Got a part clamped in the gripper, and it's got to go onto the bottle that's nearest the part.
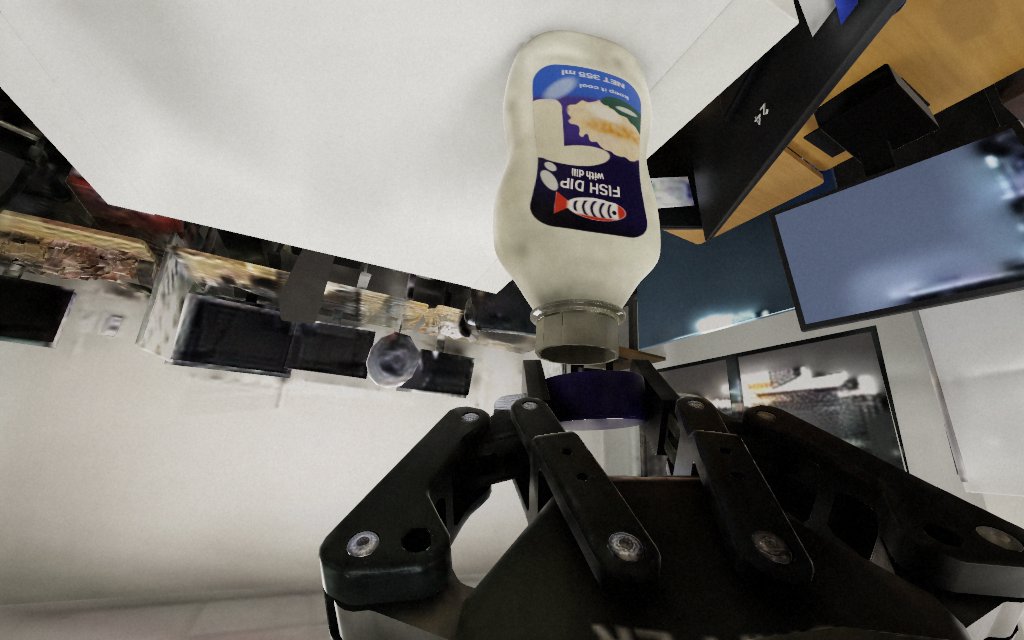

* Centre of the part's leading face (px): (589, 381)

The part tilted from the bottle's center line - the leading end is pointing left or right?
Left

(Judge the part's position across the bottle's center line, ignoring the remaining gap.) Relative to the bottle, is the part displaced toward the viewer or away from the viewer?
Toward the viewer

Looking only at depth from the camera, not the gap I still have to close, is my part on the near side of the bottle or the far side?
It's on the near side.
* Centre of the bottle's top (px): (576, 355)
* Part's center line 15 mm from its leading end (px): (593, 420)
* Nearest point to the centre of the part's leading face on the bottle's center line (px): (576, 383)

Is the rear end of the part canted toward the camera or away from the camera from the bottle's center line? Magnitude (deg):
Toward, 1 degree

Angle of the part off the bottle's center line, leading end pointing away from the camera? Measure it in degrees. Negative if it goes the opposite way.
1
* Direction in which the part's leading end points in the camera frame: [-0.01, -0.93, 0.36]
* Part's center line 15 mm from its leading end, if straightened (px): (589, 420)
